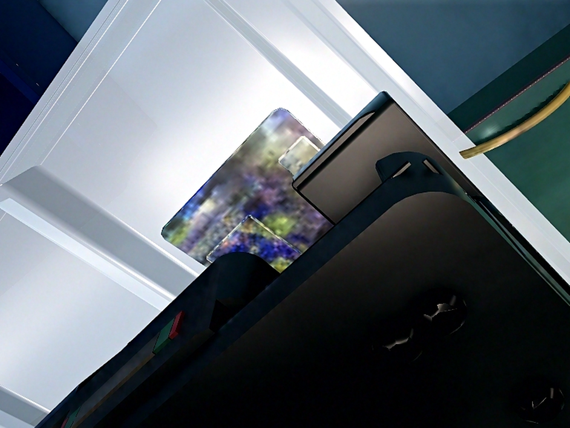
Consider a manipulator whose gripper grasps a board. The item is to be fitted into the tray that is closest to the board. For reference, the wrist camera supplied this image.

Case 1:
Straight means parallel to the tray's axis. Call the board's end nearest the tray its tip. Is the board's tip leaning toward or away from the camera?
It's leaning toward the camera.
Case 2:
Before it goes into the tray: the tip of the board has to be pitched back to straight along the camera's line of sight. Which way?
Away from the lens
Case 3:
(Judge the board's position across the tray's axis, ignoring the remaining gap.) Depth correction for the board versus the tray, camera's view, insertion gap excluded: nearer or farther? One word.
farther
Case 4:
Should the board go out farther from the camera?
Yes
